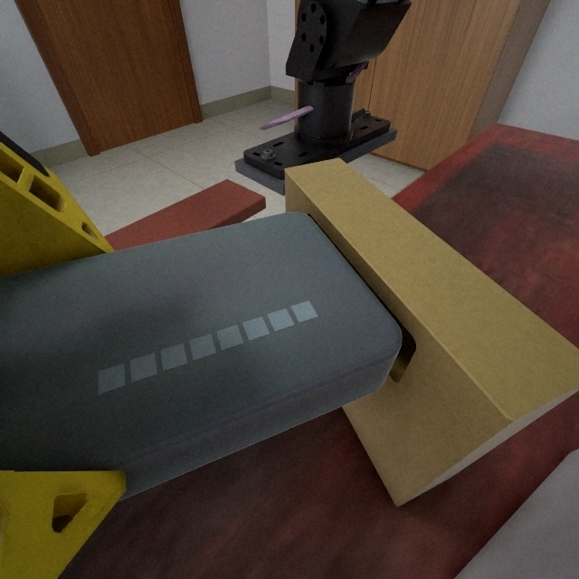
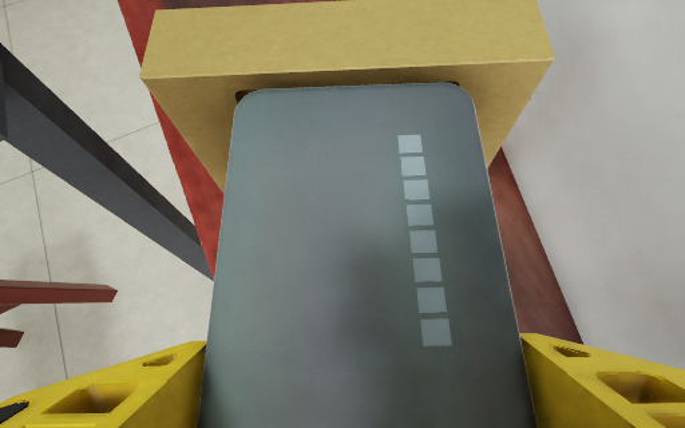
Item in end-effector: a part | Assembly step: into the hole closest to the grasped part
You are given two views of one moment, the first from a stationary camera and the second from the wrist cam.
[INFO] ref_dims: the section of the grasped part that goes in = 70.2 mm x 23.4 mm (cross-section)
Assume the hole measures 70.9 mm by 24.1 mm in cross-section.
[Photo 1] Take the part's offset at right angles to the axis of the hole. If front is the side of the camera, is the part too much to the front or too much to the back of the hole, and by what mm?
Too much to the front, 4.8 mm.
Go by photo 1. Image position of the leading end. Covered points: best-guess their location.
(344, 283)
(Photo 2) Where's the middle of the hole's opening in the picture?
(347, 110)
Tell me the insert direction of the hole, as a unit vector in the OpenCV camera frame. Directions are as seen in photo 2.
[-0.02, -0.92, 0.40]
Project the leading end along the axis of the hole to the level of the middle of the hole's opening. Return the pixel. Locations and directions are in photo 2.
(352, 101)
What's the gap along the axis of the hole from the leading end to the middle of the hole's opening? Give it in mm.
2.4 mm
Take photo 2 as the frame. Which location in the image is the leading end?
(352, 107)
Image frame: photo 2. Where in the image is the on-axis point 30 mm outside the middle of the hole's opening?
(350, 190)
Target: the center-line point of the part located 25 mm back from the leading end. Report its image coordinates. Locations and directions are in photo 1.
(278, 304)
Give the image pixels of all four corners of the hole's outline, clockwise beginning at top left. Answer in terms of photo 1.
(307, 210), (419, 344), (397, 386), (305, 255)
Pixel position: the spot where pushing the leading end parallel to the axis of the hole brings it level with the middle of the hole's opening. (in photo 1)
(350, 281)
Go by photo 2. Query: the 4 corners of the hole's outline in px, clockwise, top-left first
(232, 90), (462, 80), (445, 128), (251, 136)
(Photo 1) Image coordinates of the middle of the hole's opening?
(346, 287)
